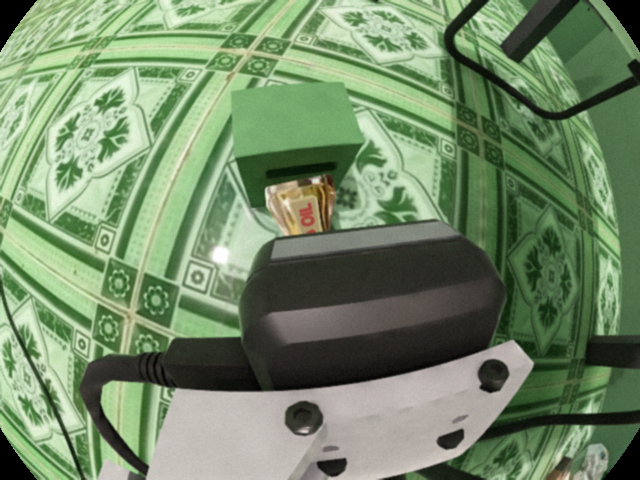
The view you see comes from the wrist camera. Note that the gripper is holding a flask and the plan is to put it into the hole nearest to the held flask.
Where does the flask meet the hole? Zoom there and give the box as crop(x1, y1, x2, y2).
crop(230, 130, 360, 260)
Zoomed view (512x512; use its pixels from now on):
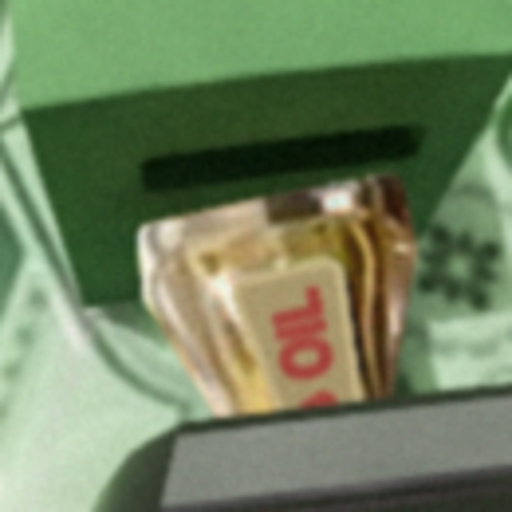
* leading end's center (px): [269, 204]
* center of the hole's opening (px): [284, 157]
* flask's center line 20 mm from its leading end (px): [293, 324]
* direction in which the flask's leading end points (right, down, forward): [-0.21, -0.97, 0.09]
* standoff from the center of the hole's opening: 4.8 mm
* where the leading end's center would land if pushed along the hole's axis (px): [264, 177]

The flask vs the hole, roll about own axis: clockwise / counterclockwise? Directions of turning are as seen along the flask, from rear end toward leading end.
counterclockwise

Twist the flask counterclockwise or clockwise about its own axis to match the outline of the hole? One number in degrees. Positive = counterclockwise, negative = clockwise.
-9.8

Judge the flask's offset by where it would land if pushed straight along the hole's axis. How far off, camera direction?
5.8 mm too far from the camera.

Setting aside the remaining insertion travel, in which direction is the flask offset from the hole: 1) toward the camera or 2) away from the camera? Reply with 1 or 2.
2

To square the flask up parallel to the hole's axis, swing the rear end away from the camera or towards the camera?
towards

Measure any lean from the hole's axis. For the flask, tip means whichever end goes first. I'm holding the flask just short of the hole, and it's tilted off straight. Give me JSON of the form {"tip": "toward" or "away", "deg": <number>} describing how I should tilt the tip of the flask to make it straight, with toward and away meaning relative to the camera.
{"tip": "away", "deg": 4.2}
